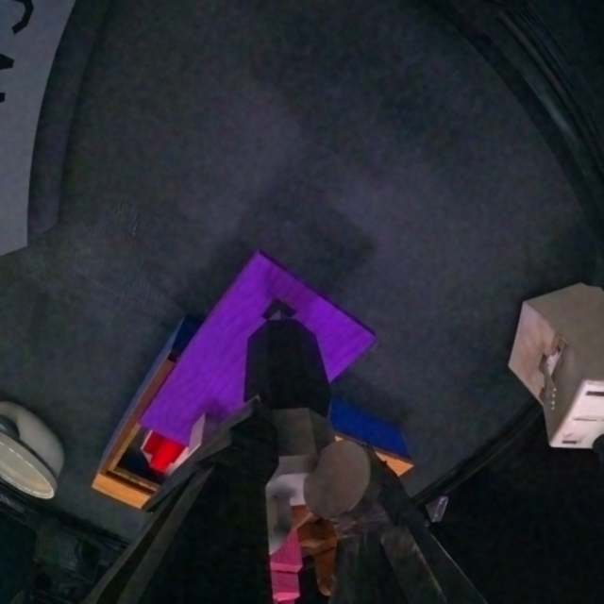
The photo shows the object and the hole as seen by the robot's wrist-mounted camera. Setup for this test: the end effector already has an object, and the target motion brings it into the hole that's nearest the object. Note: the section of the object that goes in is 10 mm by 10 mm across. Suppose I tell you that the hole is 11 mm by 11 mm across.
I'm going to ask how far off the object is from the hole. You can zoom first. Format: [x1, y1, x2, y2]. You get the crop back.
[230, 270, 330, 370]
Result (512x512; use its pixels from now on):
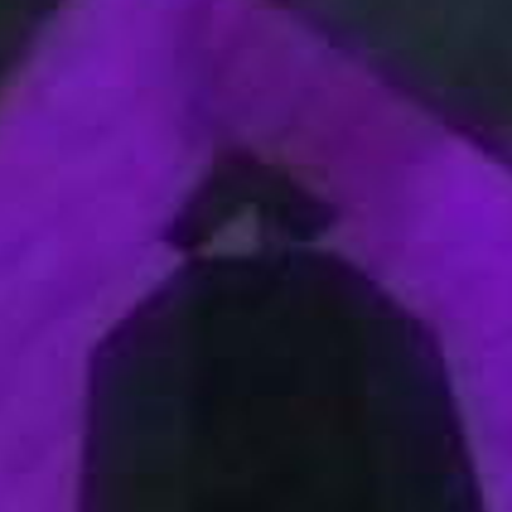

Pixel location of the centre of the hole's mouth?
(249, 225)

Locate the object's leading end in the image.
(251, 249)

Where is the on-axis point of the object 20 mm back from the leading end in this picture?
(263, 372)

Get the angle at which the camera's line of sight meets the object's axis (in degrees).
28.8 deg

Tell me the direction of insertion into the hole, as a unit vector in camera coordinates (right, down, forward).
[-0.11, -0.46, 0.88]

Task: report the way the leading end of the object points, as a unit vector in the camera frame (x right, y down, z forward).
[-0.11, -0.43, 0.90]

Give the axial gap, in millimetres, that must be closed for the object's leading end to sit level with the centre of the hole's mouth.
1.1 mm

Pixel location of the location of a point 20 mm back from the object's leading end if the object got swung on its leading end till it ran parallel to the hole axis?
(263, 378)

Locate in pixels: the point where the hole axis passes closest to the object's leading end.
(249, 231)

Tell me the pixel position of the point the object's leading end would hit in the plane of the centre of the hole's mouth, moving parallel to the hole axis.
(251, 243)

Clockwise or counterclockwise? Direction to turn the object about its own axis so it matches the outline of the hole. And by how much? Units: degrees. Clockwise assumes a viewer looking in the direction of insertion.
Counterclockwise, 6.1 deg

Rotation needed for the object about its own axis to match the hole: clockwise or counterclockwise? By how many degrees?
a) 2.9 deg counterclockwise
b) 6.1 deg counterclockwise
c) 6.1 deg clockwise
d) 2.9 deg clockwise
b

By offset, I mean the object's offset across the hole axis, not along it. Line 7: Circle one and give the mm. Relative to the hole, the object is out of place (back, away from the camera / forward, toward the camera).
Back, away from the camera, 1.9 mm

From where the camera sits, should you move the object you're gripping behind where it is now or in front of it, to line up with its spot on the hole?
In front

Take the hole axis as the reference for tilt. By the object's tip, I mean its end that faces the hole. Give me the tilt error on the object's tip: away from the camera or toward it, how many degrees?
Away from the camera, 1.7°

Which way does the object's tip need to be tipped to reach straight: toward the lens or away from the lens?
Toward the lens, by 1.7°.

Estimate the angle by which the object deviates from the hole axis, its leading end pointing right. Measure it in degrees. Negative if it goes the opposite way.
-0.2
